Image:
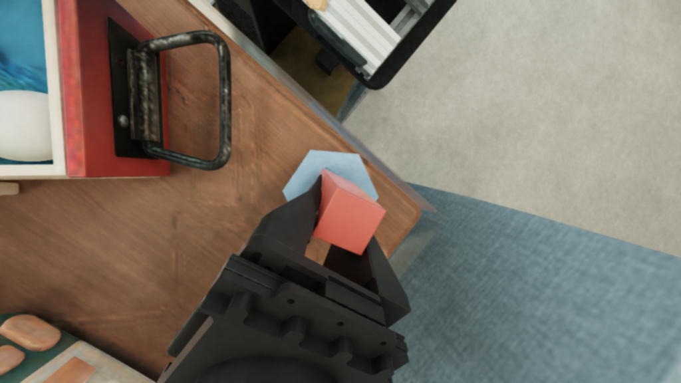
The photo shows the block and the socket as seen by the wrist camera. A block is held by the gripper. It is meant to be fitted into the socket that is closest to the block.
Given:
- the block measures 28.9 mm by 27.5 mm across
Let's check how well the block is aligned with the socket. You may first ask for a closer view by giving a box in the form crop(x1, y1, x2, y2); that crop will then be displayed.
crop(270, 120, 380, 230)
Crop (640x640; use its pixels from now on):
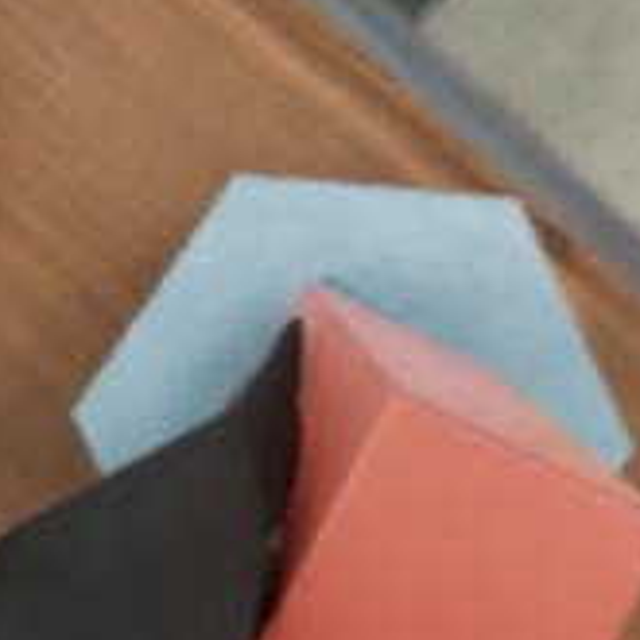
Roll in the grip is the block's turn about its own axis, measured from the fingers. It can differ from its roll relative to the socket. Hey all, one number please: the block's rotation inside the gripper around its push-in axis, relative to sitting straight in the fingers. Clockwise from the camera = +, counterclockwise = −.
-8°
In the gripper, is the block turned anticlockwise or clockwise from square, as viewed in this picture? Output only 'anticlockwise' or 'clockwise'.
anticlockwise
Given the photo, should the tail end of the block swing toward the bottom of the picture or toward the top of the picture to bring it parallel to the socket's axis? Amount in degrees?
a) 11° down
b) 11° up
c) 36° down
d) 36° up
b
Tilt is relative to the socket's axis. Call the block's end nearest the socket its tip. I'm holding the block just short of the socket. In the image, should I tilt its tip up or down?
Down
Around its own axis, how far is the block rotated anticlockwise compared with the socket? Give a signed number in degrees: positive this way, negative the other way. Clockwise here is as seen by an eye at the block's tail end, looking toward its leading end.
8
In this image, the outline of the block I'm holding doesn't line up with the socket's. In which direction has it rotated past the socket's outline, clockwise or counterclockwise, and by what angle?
Counterclockwise, 8°.
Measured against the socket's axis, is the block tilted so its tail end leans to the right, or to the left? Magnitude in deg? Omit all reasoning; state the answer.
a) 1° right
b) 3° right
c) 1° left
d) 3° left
b
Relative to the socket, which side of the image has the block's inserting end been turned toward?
Left
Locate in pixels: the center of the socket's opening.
(362, 432)
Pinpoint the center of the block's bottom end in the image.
(357, 423)
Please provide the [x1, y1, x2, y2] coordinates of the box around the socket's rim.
[196, 269, 522, 591]
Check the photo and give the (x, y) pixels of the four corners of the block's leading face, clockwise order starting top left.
(305, 276), (505, 376), (405, 561), (204, 471)
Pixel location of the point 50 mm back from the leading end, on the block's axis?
(441, 559)
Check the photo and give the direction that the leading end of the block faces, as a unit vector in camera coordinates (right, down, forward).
[-0.19, -0.25, 0.95]
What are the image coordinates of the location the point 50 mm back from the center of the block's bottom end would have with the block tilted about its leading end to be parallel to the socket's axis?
(418, 459)
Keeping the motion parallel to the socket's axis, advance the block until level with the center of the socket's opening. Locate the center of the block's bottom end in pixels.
(351, 420)
